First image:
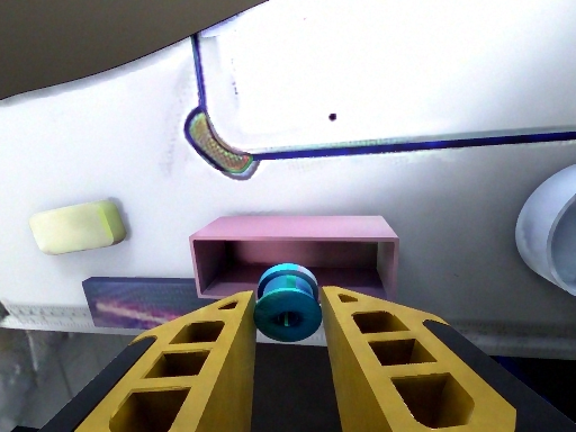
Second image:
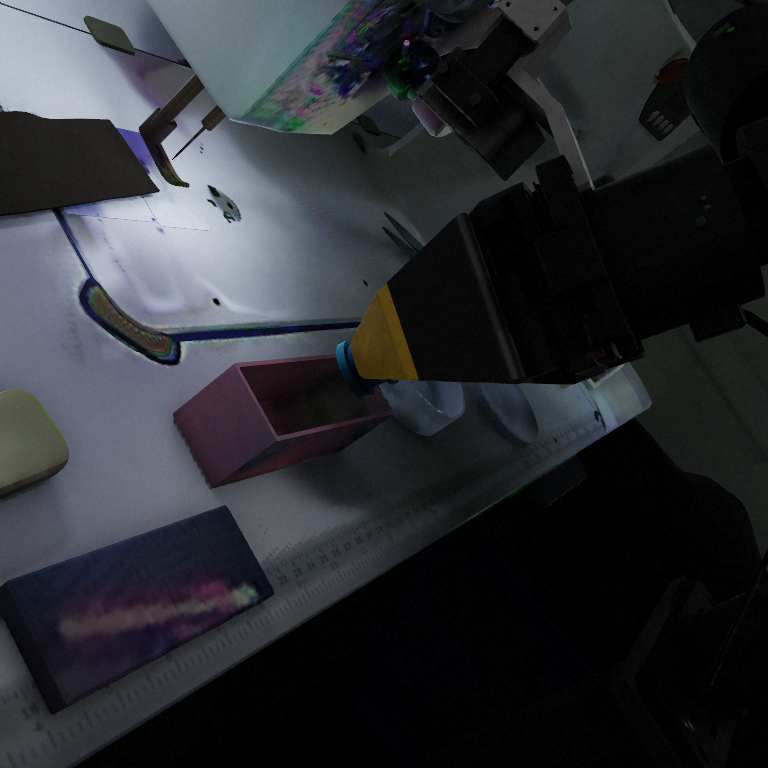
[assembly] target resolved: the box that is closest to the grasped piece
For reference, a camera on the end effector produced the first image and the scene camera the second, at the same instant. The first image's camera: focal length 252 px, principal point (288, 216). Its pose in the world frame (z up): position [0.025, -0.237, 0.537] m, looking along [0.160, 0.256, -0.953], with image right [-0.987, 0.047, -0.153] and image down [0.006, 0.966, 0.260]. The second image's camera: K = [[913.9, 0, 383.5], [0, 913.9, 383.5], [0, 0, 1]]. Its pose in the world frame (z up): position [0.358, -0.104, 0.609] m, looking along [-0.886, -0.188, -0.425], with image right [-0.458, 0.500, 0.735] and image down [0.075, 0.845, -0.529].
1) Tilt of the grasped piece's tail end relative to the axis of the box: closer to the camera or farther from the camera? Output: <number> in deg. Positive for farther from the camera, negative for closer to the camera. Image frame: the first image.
6
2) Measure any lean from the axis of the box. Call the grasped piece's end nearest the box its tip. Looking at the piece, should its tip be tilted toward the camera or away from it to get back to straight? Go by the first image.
away
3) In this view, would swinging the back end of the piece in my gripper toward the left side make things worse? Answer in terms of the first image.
No
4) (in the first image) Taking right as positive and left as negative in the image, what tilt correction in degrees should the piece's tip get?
10°
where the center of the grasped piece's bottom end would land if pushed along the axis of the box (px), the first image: (293, 271)
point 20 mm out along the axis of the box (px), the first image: (280, 295)
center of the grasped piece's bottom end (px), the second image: (352, 371)
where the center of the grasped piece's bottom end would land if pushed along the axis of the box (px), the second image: (325, 390)
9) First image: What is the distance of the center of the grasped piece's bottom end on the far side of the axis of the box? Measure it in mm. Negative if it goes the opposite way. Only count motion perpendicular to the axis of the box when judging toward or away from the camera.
-0.6
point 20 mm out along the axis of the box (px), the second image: (358, 364)
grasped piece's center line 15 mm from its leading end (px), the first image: (287, 317)
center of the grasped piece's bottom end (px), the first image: (288, 288)
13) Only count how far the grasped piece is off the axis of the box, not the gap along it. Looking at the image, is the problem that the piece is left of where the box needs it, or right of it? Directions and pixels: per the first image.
It's right of it.
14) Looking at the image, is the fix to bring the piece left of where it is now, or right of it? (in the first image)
The fix is to bring it left.
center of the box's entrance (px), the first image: (288, 270)
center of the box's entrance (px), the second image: (322, 391)
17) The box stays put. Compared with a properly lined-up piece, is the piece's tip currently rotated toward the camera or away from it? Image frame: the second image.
The tip is rotated 5° toward the camera.
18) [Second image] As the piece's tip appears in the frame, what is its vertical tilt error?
Tip tilted up
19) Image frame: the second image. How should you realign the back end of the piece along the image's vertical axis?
Tilt it up
